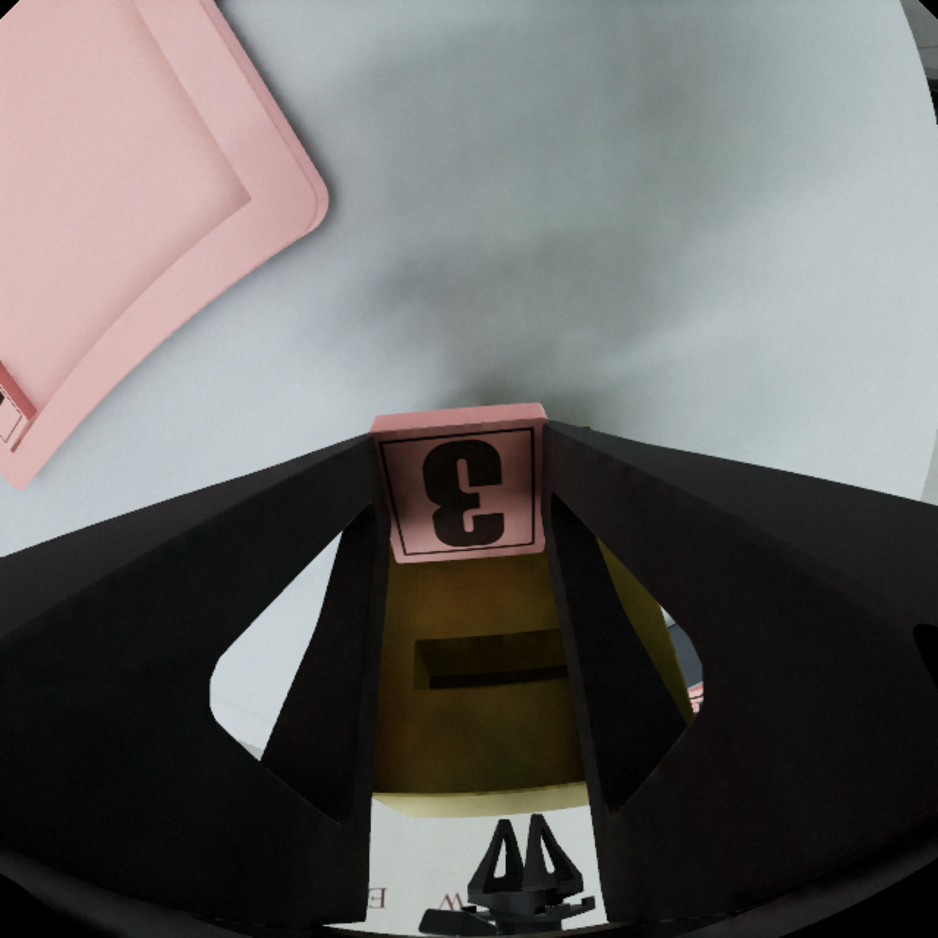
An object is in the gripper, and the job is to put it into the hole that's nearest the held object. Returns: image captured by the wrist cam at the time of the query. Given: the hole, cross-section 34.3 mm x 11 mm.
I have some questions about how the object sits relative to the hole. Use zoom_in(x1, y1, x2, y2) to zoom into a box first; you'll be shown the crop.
zoom_in(290, 300, 730, 740)
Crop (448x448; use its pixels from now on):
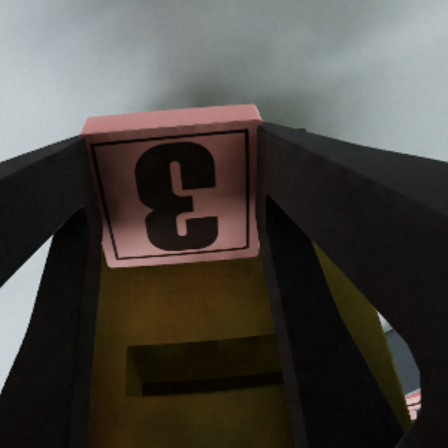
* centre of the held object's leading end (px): (182, 252)
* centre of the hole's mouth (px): (217, 365)
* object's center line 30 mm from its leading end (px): (170, 117)
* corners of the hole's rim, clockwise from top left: (127, 345), (302, 329), (313, 379), (125, 396)
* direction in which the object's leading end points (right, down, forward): [0.07, 0.84, 0.54]
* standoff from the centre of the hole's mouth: 8 mm
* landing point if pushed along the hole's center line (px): (186, 276)

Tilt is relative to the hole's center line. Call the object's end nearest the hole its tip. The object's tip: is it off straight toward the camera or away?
Toward, by 6°.

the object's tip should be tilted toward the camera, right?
no

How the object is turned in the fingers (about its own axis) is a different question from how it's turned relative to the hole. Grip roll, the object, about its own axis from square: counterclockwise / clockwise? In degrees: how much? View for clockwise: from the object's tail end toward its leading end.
counterclockwise, 1°

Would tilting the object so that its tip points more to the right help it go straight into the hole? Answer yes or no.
yes

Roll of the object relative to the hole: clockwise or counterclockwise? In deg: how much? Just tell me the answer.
counterclockwise, 1°

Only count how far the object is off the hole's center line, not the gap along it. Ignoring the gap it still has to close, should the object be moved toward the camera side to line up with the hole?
Yes

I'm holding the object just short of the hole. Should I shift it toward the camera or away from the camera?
I should shift it toward the camera.
